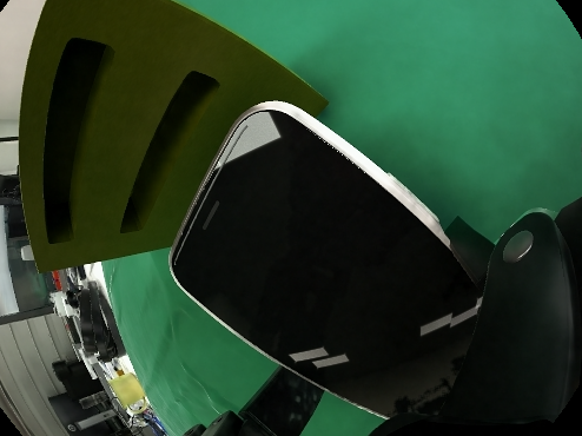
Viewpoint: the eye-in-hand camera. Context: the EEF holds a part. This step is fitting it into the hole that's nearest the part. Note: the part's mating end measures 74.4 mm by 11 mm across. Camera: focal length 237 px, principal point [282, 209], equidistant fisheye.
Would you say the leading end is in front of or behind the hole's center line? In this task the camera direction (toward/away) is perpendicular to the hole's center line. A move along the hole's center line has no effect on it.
In front

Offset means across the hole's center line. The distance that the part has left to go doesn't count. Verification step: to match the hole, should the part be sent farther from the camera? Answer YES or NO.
YES

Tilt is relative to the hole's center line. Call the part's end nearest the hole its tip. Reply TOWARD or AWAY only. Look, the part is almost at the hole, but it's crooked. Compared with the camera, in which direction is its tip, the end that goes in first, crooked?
TOWARD

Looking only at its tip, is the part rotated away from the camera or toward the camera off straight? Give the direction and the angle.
Toward the camera, 7°

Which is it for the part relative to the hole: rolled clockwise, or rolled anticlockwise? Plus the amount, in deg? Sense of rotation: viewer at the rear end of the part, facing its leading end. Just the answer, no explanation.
Clockwise, 2 deg

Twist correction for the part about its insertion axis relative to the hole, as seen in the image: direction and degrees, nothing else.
counterclockwise 2°

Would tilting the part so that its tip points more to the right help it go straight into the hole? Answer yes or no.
yes

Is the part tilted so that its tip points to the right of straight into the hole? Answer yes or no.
no
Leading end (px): [201, 193]
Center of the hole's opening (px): [155, 170]
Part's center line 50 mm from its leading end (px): [328, 296]
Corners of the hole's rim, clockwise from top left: [189, 68], [224, 82], [144, 230], [118, 234]
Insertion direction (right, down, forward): [-0.57, -0.77, 0.29]
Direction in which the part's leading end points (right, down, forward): [-0.78, -0.62, 0.06]
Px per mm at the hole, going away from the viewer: 1.8
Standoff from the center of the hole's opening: 2.01 cm
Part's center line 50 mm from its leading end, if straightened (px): [294, 337]
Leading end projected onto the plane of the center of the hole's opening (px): [178, 151]
